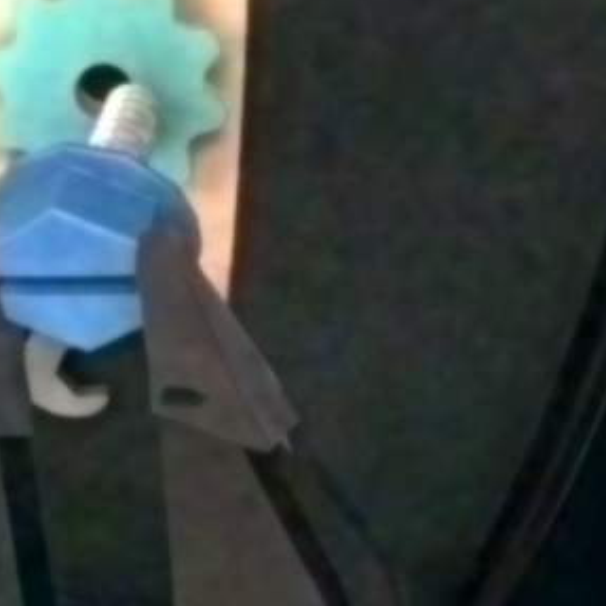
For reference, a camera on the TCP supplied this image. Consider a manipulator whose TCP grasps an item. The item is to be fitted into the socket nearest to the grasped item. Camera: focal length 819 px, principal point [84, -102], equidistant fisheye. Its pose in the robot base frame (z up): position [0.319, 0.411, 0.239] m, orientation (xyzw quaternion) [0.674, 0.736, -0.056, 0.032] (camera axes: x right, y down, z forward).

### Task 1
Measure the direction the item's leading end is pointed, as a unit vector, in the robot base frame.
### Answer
[-0.26, 0.07, -0.96]

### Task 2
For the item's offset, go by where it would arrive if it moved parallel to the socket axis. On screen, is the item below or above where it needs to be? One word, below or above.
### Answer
below

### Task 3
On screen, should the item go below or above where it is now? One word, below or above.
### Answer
above

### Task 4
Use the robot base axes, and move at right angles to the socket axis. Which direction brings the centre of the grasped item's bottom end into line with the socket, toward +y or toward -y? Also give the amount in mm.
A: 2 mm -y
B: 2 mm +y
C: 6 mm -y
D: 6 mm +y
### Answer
C

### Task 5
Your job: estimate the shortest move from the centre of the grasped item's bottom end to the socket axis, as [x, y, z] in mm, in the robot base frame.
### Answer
[-1.6, -6.2, 0.0]

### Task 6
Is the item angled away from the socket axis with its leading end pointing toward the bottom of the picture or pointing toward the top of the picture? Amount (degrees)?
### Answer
Up, 15°

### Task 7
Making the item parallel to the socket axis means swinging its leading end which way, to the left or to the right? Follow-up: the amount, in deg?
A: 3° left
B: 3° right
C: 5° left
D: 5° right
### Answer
C

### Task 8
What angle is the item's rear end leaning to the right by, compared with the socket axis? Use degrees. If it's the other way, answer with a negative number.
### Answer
-5
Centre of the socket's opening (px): [103, 92]
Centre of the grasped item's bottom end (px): [131, 105]
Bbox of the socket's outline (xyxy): [75, 64, 132, 119]
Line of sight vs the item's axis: 29°
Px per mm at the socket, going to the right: 4.8

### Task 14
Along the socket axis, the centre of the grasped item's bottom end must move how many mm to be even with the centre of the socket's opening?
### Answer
Unclear when looking along the axis: about 0 to 12 mm. A side view would settle it.
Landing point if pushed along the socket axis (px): [132, 102]
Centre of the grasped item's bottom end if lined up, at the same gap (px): [102, 94]
